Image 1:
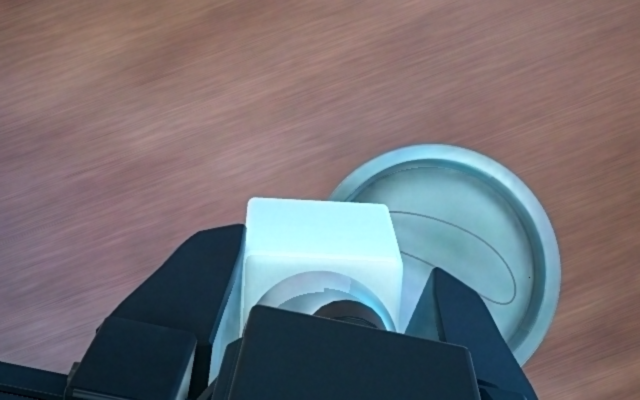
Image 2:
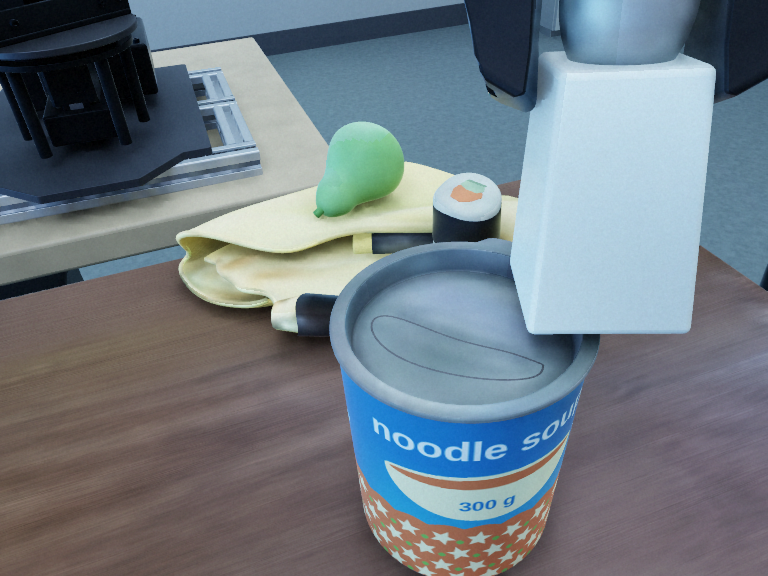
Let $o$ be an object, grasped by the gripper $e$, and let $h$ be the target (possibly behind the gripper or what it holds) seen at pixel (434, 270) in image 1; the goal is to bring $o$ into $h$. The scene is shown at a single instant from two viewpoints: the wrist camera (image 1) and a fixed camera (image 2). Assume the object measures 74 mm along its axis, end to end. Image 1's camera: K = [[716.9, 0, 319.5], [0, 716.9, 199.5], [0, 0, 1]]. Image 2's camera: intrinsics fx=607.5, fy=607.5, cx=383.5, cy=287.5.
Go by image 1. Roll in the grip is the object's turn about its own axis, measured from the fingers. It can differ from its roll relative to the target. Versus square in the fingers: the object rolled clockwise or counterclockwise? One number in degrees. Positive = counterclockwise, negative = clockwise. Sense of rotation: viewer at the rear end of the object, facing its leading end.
9
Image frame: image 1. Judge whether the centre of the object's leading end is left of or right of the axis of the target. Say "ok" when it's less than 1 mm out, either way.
left
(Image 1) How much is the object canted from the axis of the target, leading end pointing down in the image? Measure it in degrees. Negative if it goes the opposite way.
-10
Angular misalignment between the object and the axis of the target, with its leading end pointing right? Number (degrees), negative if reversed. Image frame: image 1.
0
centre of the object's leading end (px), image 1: [314, 272]
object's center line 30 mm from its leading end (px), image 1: [316, 300]
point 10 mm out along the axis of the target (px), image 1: [441, 271]
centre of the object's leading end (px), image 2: [589, 295]
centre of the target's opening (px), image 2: [461, 314]
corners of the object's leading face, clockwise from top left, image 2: [509, 264], [640, 262], [691, 336], [527, 336]
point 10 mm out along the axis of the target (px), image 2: [462, 282]
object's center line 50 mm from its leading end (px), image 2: [616, 83]
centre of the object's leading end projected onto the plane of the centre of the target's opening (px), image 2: [586, 309]
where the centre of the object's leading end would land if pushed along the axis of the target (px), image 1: [314, 271]
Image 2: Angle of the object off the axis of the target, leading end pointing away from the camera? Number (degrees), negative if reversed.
-10
